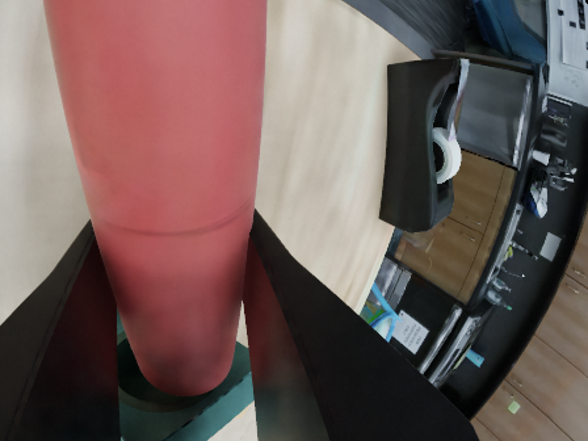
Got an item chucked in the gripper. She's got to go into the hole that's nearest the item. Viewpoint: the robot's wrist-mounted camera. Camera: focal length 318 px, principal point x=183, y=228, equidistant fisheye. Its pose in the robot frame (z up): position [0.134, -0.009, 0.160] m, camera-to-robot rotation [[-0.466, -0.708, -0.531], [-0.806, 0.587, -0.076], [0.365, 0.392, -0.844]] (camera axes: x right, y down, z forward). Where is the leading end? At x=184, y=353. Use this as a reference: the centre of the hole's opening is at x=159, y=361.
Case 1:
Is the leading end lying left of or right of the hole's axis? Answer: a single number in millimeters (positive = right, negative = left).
10.5
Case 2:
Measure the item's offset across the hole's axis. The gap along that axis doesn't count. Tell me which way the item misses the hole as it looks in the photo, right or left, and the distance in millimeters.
Right, 10.5 millimeters
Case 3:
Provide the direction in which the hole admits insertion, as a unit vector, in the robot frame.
[-0.89, 0.45, 0.00]
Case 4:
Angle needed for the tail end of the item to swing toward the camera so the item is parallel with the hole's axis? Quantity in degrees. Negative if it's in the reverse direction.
-13.4
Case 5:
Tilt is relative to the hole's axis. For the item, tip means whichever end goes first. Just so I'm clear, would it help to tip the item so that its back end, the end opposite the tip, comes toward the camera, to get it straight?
No
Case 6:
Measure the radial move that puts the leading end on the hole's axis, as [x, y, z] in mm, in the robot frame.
[4.1, 8.0, -6.9]
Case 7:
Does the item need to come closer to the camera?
No.
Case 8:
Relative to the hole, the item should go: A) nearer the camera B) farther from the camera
B
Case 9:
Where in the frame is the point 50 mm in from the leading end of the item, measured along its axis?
x=176, y=269
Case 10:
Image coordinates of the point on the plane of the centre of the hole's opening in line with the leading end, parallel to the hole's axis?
x=185, y=366
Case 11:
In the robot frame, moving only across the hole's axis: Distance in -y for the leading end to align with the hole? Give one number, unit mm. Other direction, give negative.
-8.0
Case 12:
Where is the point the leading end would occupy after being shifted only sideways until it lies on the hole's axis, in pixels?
x=157, y=348
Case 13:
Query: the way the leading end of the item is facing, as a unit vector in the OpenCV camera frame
[0.04, 0.77, 0.64]
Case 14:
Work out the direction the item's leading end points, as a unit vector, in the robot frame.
[-0.90, 0.37, -0.22]
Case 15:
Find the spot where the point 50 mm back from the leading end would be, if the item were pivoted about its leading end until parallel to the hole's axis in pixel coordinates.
x=176, y=245
